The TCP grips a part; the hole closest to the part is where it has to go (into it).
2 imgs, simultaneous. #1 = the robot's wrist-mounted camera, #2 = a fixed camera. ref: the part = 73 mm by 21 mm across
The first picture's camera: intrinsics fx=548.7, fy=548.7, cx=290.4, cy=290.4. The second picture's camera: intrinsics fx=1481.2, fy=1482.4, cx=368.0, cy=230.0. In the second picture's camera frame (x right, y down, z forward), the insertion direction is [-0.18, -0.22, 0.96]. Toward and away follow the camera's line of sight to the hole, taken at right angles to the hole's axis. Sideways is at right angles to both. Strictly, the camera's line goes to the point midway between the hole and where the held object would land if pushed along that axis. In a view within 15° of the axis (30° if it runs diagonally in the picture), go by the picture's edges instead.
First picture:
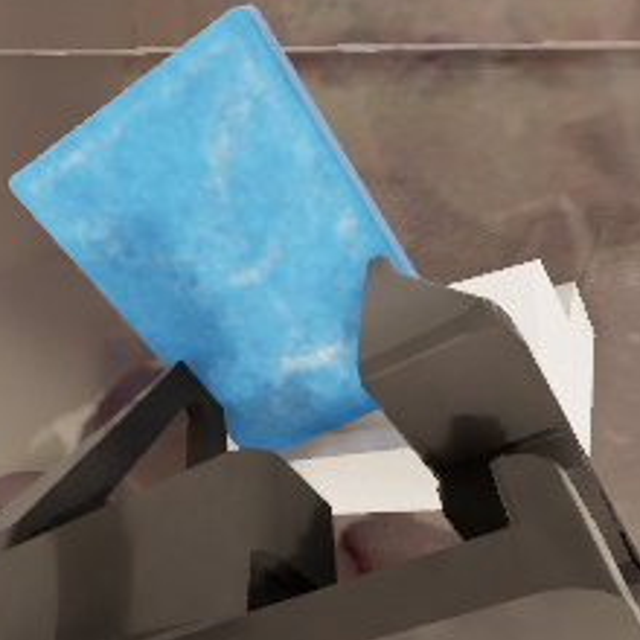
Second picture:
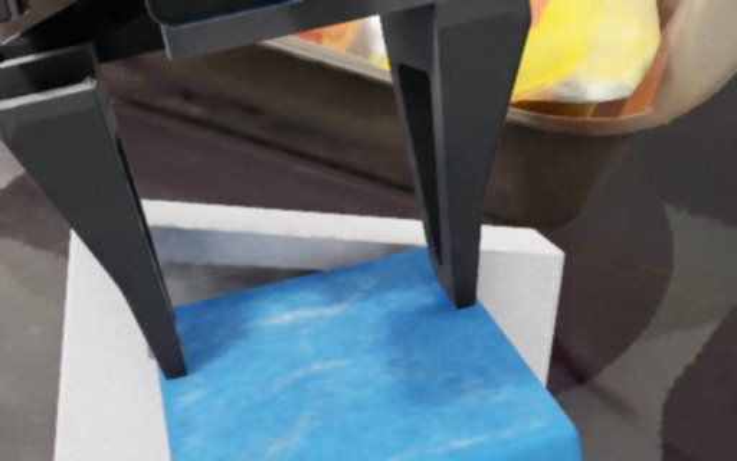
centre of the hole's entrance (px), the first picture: [349, 399]
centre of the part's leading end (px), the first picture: [351, 401]
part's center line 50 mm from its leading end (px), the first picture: [260, 278]
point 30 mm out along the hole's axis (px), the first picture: [297, 335]
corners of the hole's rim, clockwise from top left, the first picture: [268, 388], [470, 345], [465, 416], [244, 447]
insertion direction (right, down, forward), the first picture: [0.55, 0.72, 0.43]
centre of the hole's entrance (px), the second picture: [308, 320]
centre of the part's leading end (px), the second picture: [303, 314]
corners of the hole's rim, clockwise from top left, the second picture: [154, 258], [467, 280], [454, 378], [145, 361]
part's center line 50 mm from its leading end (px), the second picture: [337, 396]
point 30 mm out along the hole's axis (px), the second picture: [326, 356]
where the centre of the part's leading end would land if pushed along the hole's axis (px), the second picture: [302, 313]
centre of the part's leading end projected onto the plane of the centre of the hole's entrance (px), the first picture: [352, 403]
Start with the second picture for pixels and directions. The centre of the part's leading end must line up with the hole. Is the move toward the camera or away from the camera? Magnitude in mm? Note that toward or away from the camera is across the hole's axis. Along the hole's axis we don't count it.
away, 2.3 mm
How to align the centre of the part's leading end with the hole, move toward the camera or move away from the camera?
away
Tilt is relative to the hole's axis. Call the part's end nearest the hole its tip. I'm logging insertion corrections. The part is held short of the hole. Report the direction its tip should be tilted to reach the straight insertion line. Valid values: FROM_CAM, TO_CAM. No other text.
FROM_CAM
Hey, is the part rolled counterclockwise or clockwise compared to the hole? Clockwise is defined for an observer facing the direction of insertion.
counterclockwise
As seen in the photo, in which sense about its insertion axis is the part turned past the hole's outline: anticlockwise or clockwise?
anticlockwise
